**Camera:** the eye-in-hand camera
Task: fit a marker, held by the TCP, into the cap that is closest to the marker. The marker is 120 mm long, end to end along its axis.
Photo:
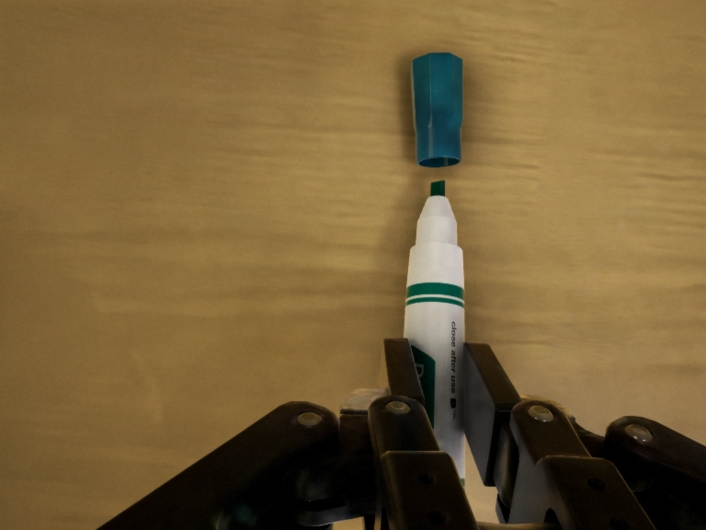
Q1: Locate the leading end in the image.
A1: (439, 178)
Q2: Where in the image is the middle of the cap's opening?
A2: (439, 162)
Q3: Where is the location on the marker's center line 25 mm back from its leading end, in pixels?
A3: (437, 253)
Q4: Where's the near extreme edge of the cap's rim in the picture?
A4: (438, 157)
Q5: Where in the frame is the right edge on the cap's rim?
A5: (459, 161)
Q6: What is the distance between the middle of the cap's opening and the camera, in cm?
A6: 19.8 cm
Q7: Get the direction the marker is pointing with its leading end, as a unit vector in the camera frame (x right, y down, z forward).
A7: [0.07, -0.95, 0.31]
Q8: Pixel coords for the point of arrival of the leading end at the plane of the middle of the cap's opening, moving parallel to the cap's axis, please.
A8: (438, 160)
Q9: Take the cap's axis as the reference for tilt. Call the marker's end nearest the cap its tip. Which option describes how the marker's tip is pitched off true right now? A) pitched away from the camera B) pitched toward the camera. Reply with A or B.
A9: A
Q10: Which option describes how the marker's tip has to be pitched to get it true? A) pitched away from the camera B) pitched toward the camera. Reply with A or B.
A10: B
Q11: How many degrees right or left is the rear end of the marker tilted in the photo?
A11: 3° left.
